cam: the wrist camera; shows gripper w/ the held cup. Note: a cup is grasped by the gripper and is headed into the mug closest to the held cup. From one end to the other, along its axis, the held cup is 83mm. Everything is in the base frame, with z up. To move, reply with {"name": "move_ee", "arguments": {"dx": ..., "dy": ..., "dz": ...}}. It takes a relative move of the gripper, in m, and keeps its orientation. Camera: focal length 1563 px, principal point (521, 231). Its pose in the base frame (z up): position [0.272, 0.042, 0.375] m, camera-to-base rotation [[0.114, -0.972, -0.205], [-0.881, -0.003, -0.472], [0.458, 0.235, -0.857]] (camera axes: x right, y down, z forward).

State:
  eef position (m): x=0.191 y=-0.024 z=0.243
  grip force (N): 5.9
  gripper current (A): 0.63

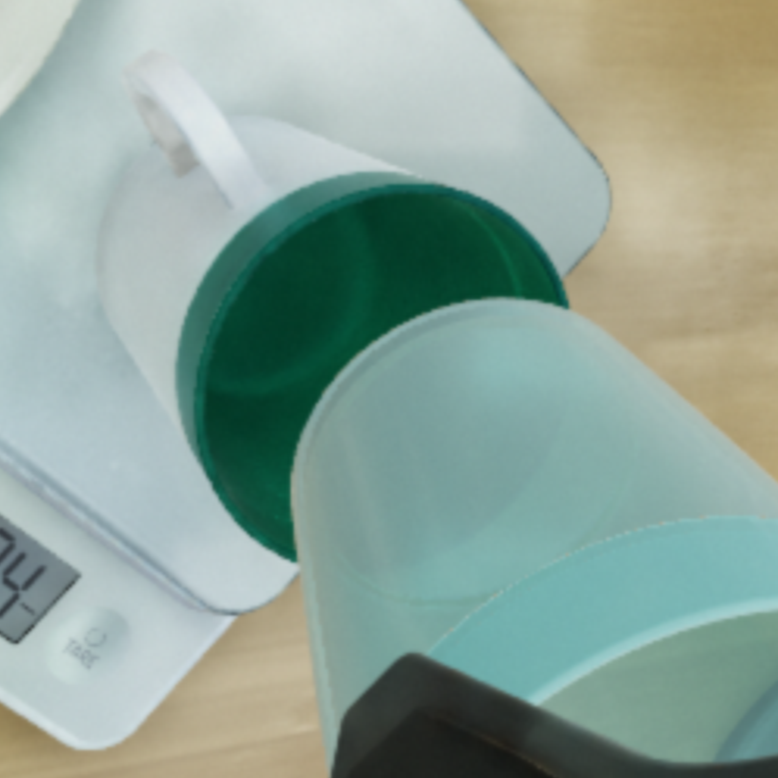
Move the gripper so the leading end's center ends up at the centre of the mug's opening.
{"name": "move_ee", "arguments": {"dx": -0.007, "dy": -0.011, "dz": -0.052}}
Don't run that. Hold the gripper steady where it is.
{"name": "move_ee", "arguments": {"dx": 0.000, "dy": 0.000, "dz": 0.000}}
